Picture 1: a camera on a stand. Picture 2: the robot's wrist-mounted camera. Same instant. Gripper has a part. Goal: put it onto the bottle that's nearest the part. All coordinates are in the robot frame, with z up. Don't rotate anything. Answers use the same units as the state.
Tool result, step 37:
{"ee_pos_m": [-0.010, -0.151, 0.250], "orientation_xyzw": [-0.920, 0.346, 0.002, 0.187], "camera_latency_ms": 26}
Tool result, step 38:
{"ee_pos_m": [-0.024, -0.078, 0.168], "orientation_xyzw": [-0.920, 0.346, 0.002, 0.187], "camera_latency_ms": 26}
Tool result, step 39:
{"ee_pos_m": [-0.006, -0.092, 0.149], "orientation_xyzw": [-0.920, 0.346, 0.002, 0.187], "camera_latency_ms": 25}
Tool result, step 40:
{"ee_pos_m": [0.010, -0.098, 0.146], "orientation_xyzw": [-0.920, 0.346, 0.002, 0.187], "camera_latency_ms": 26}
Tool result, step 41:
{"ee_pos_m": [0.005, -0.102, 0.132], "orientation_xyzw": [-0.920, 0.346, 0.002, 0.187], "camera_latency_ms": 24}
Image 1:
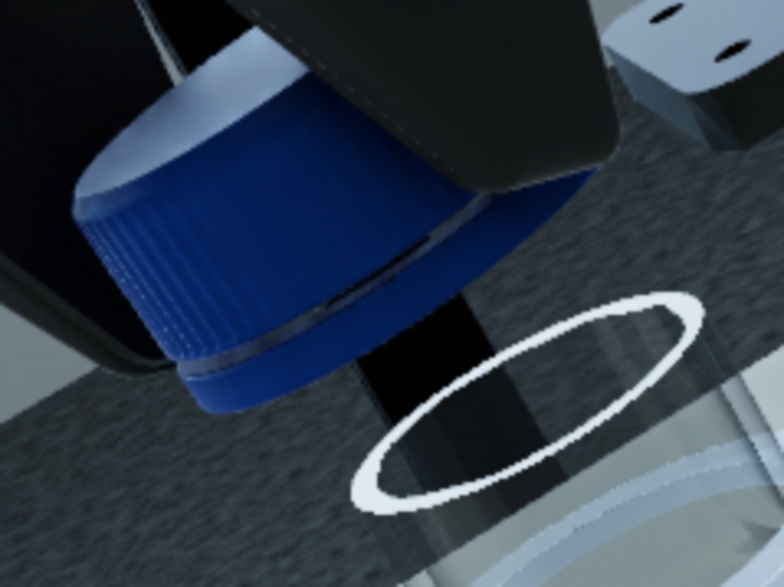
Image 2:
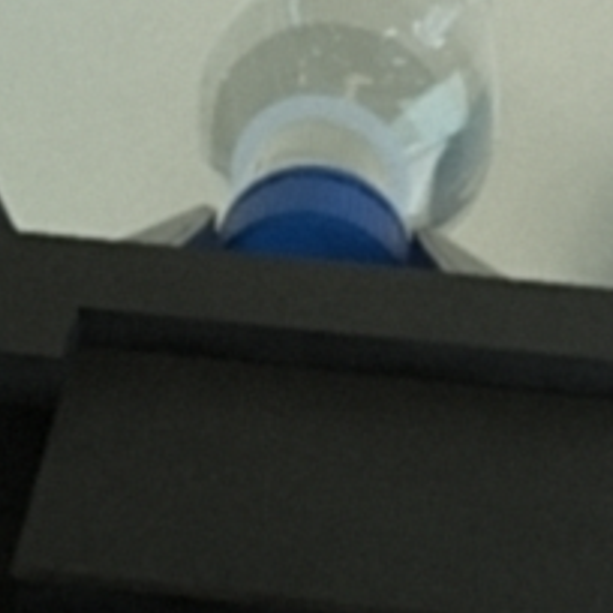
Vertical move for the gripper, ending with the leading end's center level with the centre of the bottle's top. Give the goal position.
[0.005, -0.102, 0.122]

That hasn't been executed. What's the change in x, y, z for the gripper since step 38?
[0.029, -0.024, -0.036]
